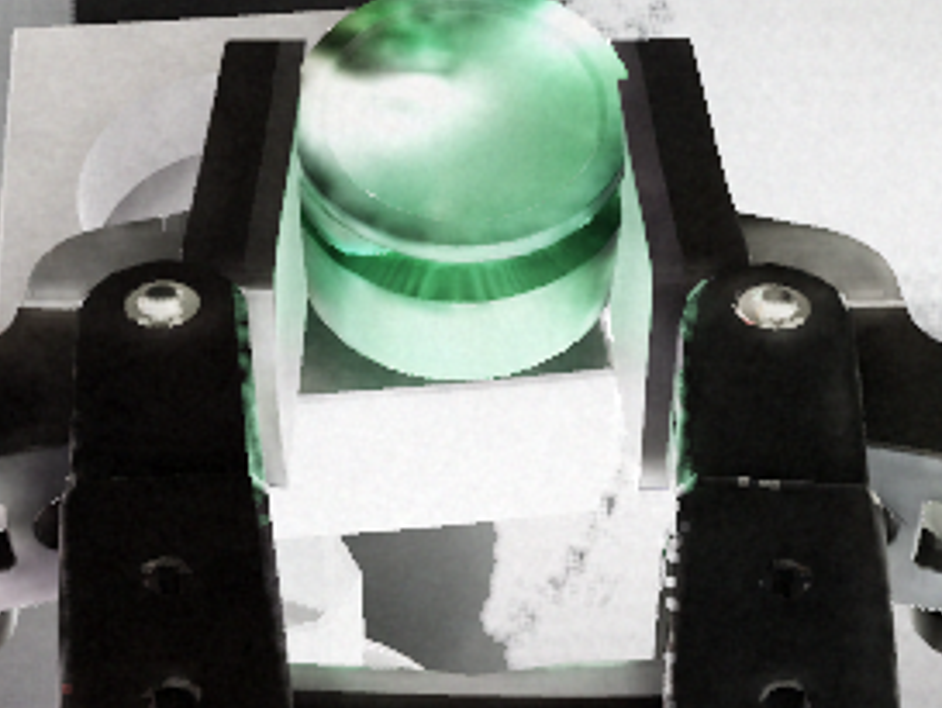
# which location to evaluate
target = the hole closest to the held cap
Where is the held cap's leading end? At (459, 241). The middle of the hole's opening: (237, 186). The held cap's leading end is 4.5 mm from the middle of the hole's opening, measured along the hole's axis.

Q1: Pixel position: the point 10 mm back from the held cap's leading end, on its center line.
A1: (459, 176)
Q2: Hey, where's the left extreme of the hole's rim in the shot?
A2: (77, 188)
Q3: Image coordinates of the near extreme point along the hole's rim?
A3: (235, 315)
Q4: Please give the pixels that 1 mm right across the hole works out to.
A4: 10.2
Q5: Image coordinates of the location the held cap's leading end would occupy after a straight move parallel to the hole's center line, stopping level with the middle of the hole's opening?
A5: (458, 270)
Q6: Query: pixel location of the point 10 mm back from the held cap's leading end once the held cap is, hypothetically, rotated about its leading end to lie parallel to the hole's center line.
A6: (461, 171)
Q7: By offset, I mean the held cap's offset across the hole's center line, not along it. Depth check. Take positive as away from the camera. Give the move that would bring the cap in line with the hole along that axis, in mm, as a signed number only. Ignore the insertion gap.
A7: +11.5
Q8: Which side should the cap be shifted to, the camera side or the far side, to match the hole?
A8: The far side, 11.5 mm.
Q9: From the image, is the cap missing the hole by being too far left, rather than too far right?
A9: No
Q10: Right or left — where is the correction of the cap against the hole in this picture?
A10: Left
